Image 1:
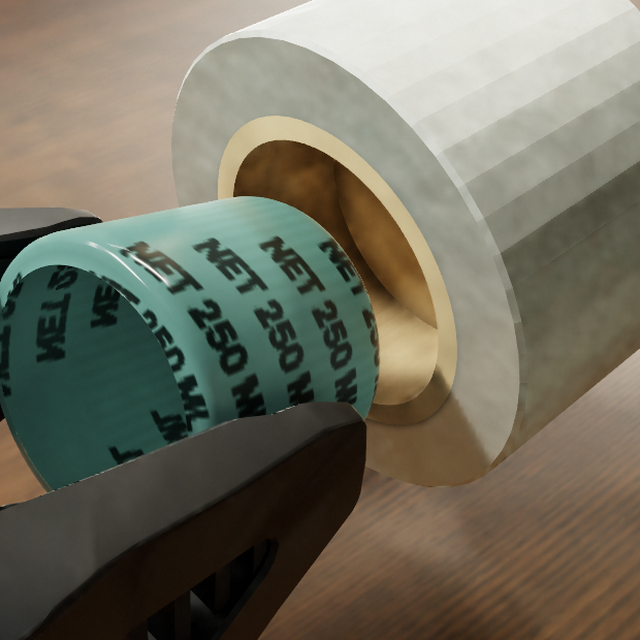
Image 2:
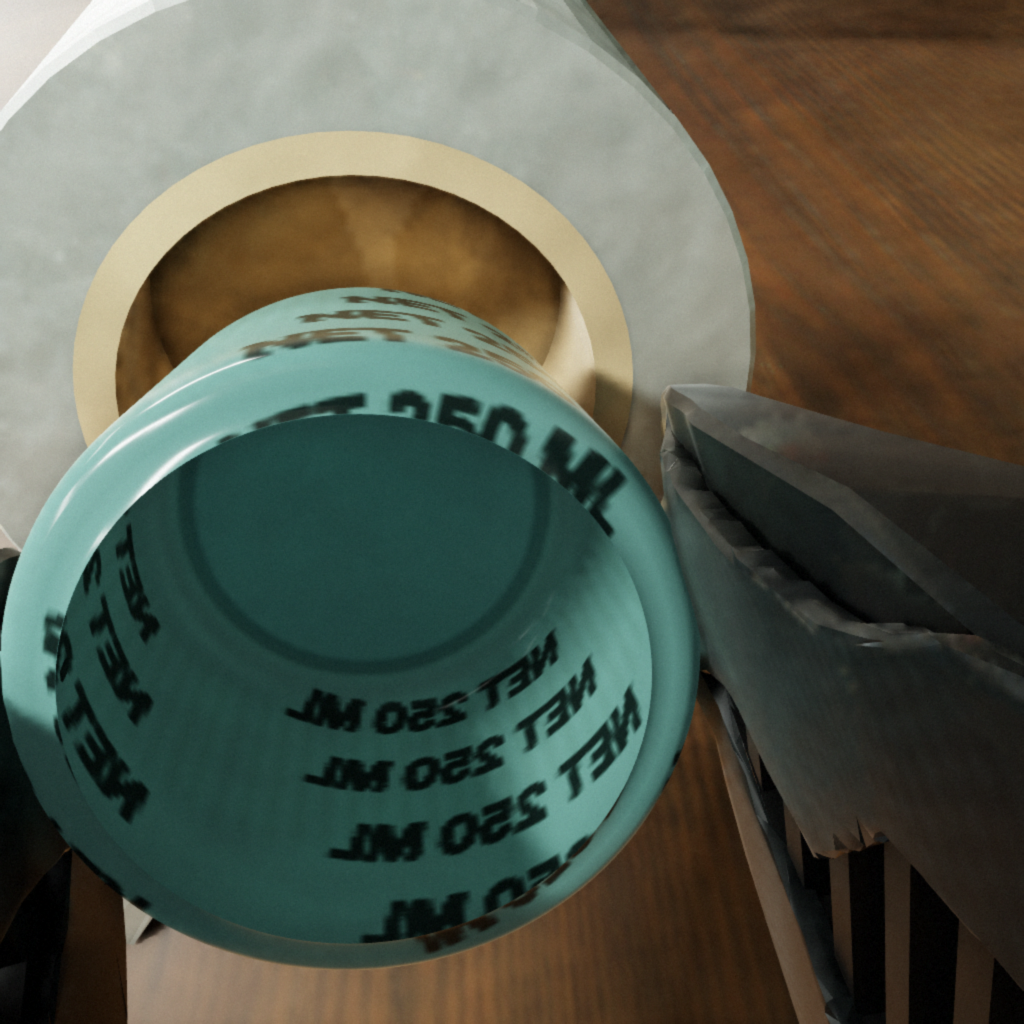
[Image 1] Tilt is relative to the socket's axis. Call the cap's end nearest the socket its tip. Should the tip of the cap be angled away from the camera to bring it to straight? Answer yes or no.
no
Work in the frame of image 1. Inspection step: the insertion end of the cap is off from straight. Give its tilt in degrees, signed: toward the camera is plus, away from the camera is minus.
-16°
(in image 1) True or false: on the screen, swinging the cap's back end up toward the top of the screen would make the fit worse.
True
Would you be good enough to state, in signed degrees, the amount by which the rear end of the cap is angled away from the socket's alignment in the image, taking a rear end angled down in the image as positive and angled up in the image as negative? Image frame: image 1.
-8°
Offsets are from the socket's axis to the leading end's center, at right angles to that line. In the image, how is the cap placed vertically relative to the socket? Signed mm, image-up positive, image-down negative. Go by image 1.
-1.9 mm
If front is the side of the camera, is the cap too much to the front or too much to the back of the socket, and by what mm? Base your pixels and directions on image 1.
Too much to the back, 4.0 mm.
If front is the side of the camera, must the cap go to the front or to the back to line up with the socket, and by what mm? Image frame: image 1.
To the front, 4.0 mm.
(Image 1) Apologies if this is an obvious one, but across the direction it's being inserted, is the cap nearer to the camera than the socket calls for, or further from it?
further
